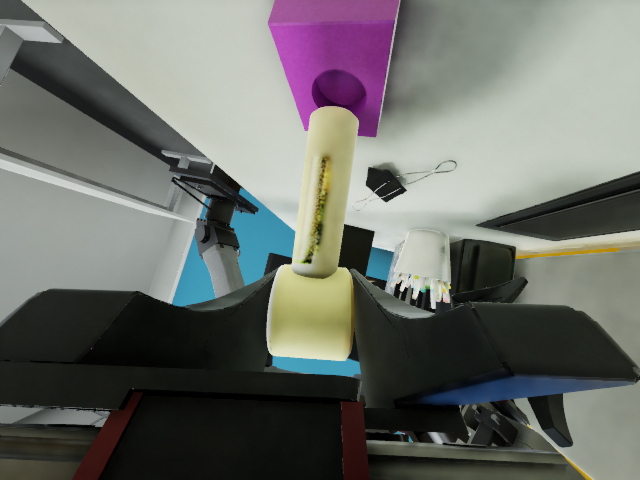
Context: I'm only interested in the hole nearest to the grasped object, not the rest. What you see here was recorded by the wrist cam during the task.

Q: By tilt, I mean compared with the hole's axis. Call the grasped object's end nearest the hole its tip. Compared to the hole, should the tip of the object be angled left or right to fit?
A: Right.
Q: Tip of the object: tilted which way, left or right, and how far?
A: 9° to the left
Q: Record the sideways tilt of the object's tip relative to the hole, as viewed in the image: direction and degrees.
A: Left, 9°
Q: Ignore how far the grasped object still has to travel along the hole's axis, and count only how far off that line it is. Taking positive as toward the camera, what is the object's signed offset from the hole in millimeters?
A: -3 mm
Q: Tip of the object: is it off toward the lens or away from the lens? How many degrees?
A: Toward the lens, 12°
